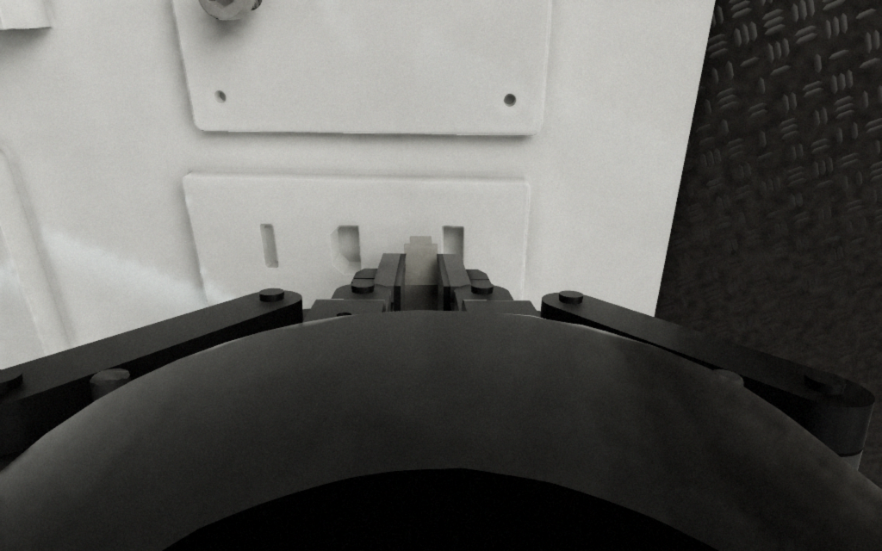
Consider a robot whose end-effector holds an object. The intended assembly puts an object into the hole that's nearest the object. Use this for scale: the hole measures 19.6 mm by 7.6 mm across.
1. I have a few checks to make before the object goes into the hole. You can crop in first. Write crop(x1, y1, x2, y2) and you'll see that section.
crop(330, 200, 470, 340)
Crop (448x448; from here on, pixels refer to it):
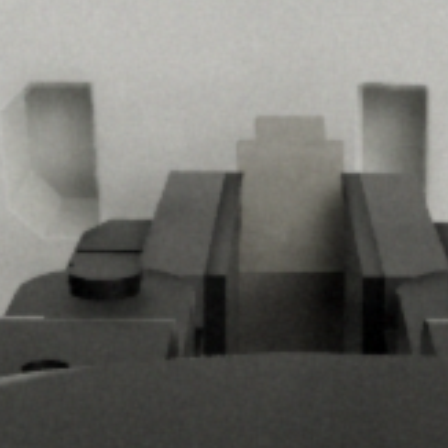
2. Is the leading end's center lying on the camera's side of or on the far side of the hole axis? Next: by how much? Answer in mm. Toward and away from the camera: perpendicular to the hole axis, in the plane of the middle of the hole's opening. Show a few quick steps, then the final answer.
Leading end at (290, 202), hole at (391, 169)
Gap along the axis ≈ 15.6 mm
Pushed straight in, it lands at (303, 142)
Its miss has a component of 12.5 px towards the camera
Scale that way ≈ 8.51 px/mm
Offset = 12.5 / 8.51 = 1.5 mm
Final answer: Camera's side, 1.5 mm
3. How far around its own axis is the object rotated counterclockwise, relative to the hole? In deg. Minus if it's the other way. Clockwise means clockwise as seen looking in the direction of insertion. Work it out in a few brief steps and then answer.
Across its leading end, its midline runs from (256, 202) to (324, 202)
Matched to the hole, that would run from (256, 202) to (324, 201)
So it's rolled about 1° clockwise
Final answer: -1
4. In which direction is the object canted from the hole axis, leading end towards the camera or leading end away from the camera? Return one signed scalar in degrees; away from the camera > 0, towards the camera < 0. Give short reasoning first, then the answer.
If it were straight, the object would be seen about 25° from end-on
It's seen about 24° from end-on
Its rear end leans 25 - 24 = 1° towards the camera, so its leading end points away from the camera
Final answer: 1
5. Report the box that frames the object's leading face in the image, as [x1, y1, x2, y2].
[255, 116, 324, 284]
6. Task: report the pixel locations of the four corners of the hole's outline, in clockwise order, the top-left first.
(356, 83), (428, 85), (424, 251), (355, 249)
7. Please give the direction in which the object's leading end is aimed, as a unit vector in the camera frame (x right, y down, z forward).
[-0.04, -0.43, 0.90]
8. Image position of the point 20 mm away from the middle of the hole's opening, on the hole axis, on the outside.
(382, 250)
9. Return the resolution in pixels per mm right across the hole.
9.2
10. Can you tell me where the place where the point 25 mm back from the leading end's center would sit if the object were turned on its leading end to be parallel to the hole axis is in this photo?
(263, 320)
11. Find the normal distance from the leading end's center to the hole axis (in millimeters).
9.9 mm
